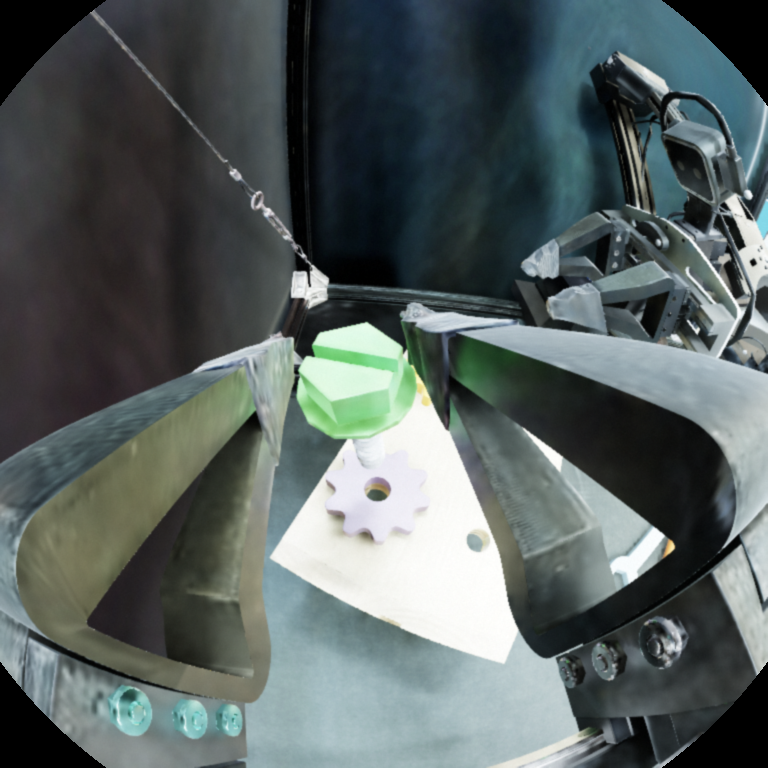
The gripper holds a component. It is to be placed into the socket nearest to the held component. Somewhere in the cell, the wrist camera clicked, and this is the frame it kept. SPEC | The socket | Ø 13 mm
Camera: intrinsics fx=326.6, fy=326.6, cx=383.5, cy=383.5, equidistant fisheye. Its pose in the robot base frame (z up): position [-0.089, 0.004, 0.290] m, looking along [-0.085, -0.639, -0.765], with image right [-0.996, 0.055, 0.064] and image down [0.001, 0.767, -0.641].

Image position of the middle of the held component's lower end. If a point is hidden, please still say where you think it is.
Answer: x=371, y=457
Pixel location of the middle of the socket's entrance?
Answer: x=377, y=488
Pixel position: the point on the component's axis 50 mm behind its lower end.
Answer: x=355, y=382
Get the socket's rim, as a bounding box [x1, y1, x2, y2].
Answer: [364, 476, 390, 501]
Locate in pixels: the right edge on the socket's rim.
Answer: x=390, y=490
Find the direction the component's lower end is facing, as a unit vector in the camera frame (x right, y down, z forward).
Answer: [0.06, 0.60, 0.80]
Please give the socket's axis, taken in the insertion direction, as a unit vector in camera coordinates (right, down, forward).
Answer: [-0.06, 0.64, 0.76]
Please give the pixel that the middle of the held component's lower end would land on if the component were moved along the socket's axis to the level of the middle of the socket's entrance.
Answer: x=369, y=489
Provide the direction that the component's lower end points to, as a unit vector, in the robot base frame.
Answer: [-0.12, -0.05, -0.99]
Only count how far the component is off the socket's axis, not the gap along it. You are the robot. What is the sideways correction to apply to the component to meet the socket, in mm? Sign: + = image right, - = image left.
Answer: +4.0 mm
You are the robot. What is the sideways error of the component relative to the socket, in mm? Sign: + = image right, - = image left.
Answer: -4.0 mm
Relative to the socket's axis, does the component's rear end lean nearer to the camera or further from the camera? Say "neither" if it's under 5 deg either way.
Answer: neither
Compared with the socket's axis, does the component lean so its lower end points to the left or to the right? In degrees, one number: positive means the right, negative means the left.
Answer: 6.7
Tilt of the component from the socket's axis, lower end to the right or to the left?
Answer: right
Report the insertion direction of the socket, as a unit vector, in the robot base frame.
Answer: [0.00, 0.00, -1.00]
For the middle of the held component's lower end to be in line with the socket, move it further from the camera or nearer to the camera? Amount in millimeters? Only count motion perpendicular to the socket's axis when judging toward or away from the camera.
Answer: further, 0.6 mm
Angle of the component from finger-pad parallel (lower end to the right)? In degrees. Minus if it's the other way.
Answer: 1.0
